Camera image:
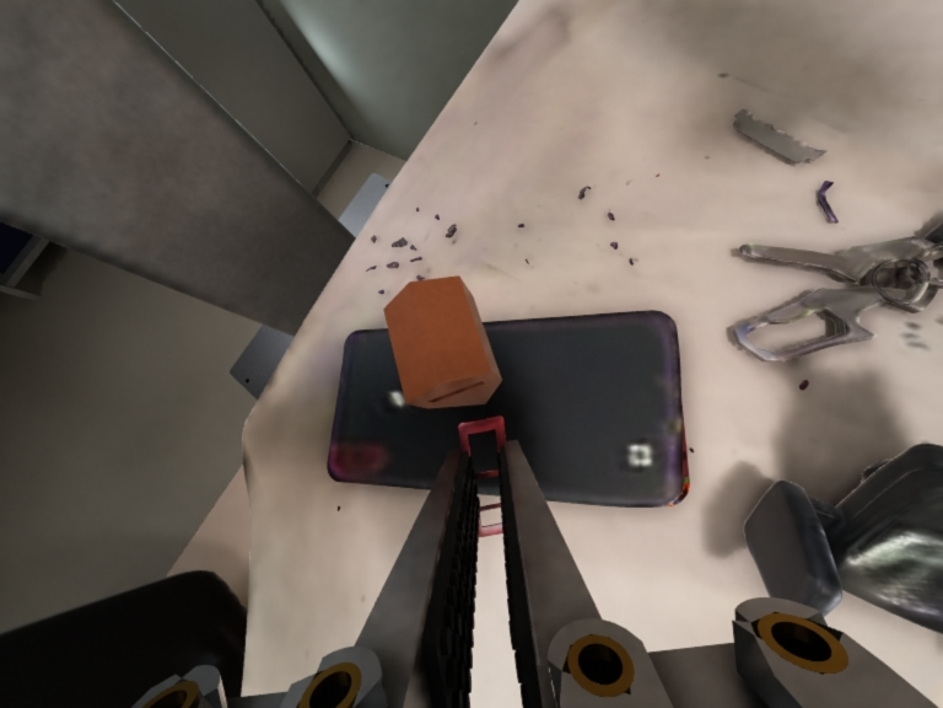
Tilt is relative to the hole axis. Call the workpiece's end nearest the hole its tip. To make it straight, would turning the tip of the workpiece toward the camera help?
No
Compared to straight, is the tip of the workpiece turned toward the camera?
Yes
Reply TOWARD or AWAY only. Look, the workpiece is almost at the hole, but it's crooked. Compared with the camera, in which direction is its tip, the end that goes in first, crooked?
TOWARD
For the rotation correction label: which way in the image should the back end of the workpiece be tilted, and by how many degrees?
Right, 6°
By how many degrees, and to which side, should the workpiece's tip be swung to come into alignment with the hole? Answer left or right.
6 degrees, left
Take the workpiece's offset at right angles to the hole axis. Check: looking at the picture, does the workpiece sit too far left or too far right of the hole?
Too far right
